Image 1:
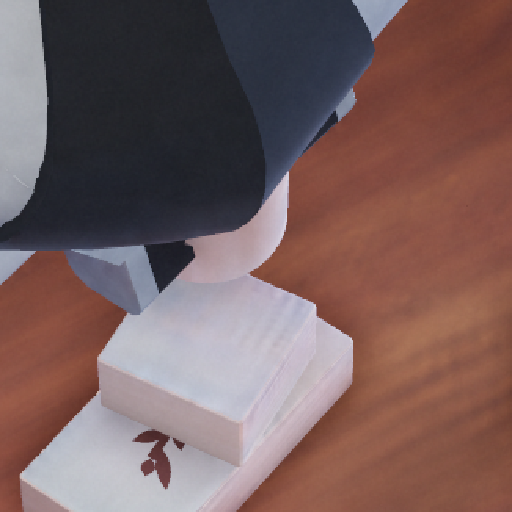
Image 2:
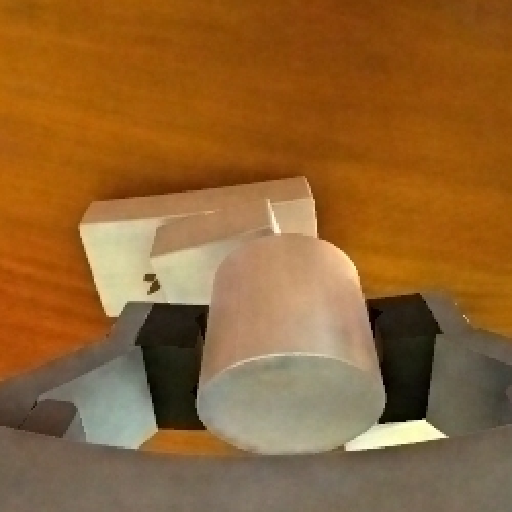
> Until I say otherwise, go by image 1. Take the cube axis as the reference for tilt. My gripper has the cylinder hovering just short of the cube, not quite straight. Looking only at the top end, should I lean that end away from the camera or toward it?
Away from the camera.
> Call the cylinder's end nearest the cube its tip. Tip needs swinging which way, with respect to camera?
Toward the camera.
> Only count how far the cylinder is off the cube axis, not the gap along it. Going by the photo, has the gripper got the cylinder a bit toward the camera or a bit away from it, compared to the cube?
A bit away from the camera, 15.8 mm.
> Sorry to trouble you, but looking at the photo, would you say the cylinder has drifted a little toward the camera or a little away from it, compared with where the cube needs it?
away
